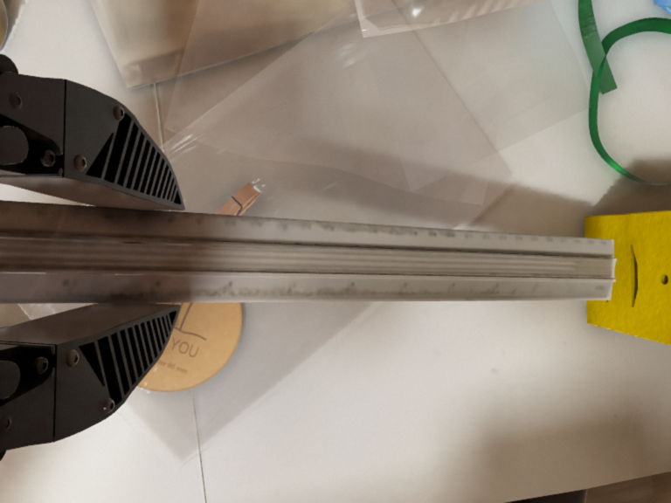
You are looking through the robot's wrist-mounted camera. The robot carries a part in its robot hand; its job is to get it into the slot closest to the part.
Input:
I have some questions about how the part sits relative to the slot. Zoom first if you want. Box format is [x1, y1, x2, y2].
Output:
[371, 120, 671, 420]
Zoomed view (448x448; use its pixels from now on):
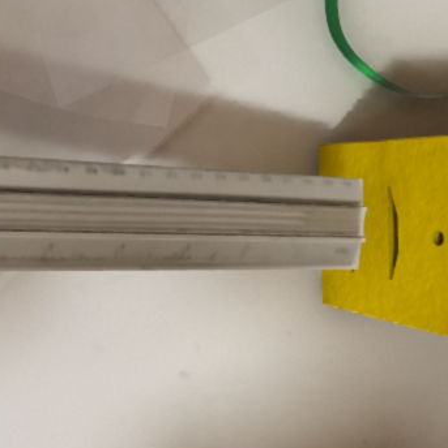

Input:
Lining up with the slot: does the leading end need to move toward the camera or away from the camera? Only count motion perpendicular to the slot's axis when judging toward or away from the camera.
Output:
Away

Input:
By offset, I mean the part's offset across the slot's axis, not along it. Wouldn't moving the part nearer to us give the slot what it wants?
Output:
No

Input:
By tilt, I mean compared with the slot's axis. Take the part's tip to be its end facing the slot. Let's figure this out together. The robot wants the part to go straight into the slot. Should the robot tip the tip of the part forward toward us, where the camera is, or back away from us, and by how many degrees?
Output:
Forward toward us, 19.0 degrees.

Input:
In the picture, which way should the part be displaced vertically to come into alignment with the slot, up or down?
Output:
Down

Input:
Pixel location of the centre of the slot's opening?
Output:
[393, 233]

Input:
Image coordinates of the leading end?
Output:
[362, 224]

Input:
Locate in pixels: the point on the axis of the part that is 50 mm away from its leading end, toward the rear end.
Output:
[256, 221]

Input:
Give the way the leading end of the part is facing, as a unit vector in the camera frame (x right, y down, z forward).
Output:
[0.90, 0.03, 0.43]

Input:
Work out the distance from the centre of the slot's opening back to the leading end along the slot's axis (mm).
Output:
15.6 mm

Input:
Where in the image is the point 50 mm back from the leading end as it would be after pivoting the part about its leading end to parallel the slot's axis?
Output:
[225, 230]

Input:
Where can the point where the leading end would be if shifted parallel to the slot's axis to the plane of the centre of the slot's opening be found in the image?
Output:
[403, 222]
